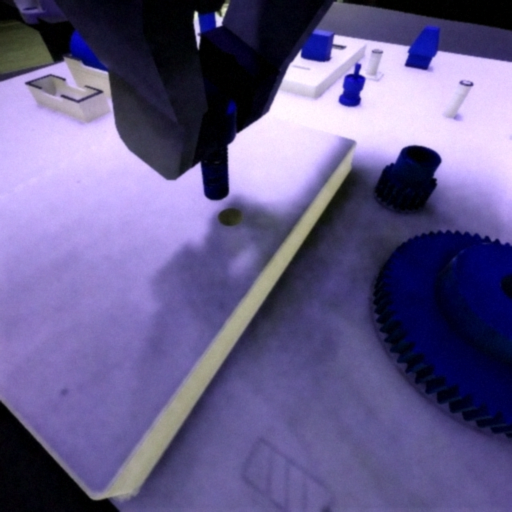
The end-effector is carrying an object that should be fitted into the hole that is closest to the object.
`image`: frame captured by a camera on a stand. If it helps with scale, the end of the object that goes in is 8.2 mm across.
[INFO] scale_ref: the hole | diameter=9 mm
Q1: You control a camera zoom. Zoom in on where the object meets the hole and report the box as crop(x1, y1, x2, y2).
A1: crop(170, 130, 290, 250)
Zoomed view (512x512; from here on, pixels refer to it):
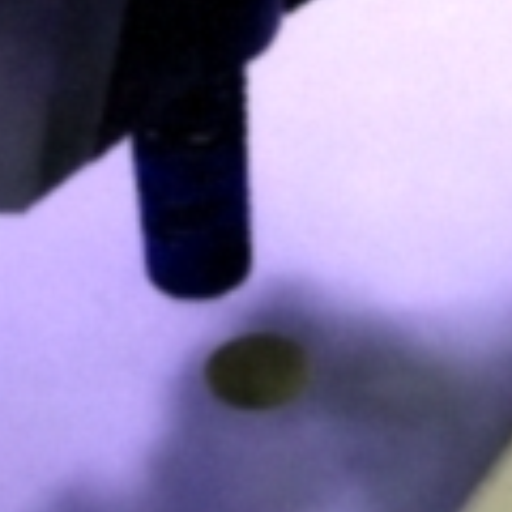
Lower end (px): [199, 268]
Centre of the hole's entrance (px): [258, 369]
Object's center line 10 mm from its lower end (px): [191, 159]
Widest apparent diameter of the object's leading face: 105 px
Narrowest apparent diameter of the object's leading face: 69 px
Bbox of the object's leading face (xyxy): [146, 235, 251, 304]
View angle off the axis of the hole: 46.4°
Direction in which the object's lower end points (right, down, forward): [-0.06, 0.59, 0.81]
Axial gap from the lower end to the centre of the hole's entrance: 9.2 mm
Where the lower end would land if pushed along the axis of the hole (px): [212, 355]

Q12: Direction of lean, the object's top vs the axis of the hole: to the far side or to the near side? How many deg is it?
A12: Near side, 1.9°

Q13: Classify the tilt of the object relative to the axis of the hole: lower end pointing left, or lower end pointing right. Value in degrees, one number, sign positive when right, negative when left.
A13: -3.1

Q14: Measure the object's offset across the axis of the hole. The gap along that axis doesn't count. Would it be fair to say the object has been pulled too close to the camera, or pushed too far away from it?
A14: pushed

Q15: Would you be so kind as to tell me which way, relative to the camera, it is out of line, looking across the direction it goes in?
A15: Away from the camera
